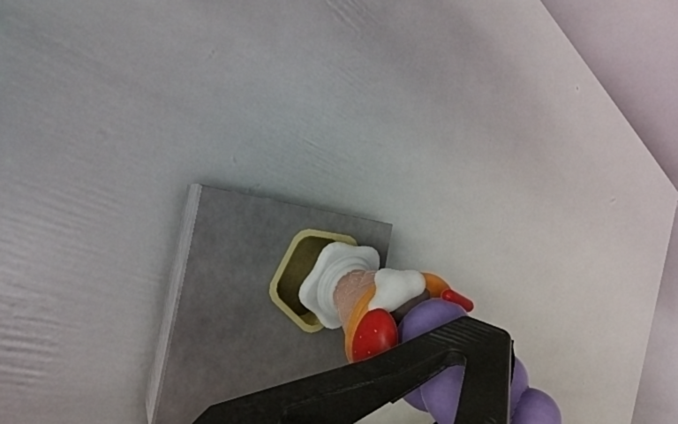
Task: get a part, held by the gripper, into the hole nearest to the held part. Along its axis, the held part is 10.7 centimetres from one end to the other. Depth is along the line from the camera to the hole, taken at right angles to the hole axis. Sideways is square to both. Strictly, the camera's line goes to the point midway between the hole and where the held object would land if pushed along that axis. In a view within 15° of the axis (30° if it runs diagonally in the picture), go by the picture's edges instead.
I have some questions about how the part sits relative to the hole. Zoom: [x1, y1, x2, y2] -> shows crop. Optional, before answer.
[240, 44, 620, 424]
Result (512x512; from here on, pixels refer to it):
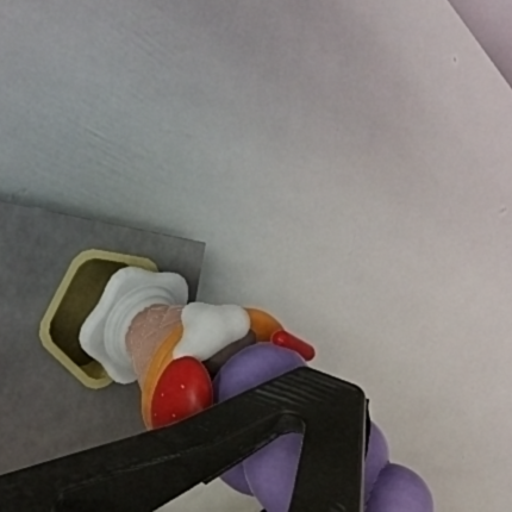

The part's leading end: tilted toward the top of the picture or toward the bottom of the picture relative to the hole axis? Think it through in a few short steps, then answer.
Leading end at (136, 321)
50 mm back along its center line: (236, 396)
If it were straight, that would be at (241, 364)
The difference has a component of 30.6 px toward the bottom of the picture
At about 3.96 px/mm, that's 30.6 / 3.96 = 7.7 mm
Its back end leans asin(7.7 / 50) = 9° that way, so its leading end points toward the top of the picture
=> up

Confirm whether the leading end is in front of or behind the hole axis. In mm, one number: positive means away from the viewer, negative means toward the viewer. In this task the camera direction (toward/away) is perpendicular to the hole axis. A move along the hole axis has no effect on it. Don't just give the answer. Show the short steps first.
Leading end at (136, 321), hole at (109, 316)
Gap along the axis ≈ 7.5 mm
Pushed straight in, it lands at (125, 316)
Its miss has a component of 15.0 px away from the viewer
Scale that way ≈ 2.35 px/mm
Offset = 15.0 / 2.35 = 6.4 mm
=> 6.4
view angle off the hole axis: 32 degrees
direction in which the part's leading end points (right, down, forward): [-0.51, -0.22, 0.83]
